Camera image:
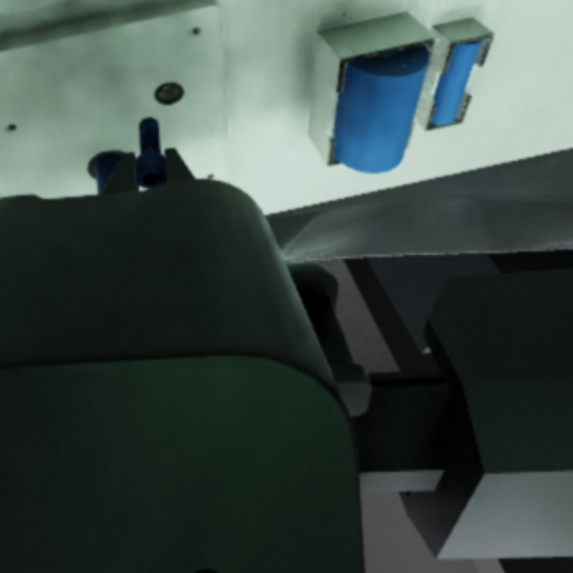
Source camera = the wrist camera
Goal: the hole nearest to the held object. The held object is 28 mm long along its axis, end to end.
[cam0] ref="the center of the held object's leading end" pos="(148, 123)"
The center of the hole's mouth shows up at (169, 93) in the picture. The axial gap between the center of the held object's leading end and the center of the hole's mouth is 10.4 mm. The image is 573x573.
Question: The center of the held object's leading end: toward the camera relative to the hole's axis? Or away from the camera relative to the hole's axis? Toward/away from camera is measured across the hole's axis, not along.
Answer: away
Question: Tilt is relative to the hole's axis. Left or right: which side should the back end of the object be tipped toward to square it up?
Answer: Right
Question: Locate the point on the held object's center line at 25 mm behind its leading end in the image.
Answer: (151, 173)
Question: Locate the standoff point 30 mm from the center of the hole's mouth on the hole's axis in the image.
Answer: (186, 147)
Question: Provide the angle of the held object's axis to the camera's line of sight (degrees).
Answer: 46°
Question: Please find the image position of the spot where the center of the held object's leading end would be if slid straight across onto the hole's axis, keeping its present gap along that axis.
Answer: (174, 110)
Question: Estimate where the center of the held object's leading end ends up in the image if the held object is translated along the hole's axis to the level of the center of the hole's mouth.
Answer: (144, 106)
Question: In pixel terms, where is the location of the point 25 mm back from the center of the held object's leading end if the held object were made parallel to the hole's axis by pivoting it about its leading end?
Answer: (160, 172)
